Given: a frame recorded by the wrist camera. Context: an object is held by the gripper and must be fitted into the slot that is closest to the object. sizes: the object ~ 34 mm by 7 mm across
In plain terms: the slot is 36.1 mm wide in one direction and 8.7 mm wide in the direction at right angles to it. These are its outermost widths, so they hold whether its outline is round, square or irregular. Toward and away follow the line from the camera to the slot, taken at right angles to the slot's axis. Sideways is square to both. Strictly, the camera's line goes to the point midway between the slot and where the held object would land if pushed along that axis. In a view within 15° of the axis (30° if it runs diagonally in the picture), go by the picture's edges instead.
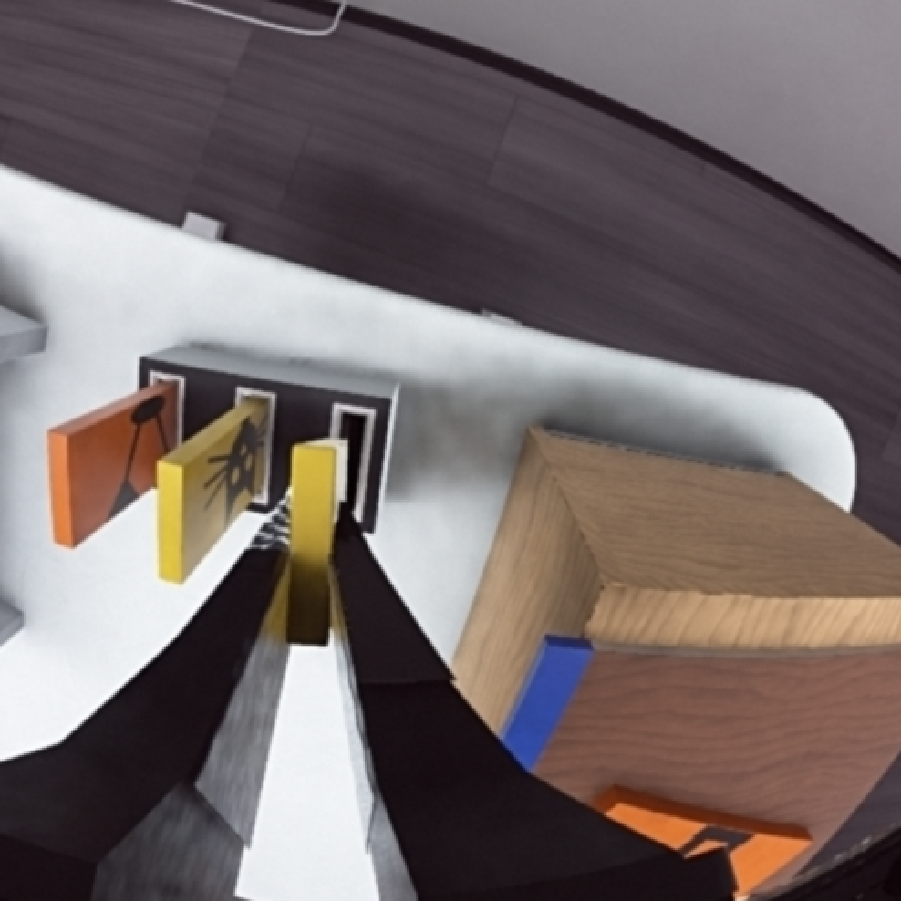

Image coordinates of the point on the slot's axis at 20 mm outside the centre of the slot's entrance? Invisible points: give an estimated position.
[337, 486]
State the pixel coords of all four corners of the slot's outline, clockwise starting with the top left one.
[338, 409], [369, 414], [356, 516], [327, 511]
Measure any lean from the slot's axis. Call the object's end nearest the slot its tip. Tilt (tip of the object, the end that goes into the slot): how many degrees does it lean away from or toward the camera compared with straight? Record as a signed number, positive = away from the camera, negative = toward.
19°
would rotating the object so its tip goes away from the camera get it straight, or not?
no
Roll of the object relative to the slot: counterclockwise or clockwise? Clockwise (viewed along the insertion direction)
Counterclockwise
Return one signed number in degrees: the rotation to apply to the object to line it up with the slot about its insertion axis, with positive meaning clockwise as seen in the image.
5
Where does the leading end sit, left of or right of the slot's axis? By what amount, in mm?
0.0 mm
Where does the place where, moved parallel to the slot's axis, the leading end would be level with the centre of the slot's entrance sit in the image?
[342, 475]
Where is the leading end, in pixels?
[334, 492]
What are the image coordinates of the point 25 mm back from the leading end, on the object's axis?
[330, 501]
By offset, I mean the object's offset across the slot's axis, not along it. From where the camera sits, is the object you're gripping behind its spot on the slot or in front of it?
Behind
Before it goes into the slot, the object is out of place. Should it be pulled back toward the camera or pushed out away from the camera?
Pulled back
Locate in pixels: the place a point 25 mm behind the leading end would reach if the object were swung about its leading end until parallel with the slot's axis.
[317, 525]
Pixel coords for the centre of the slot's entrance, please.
[347, 464]
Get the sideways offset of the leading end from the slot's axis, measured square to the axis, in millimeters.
4.3
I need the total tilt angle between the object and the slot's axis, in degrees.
19
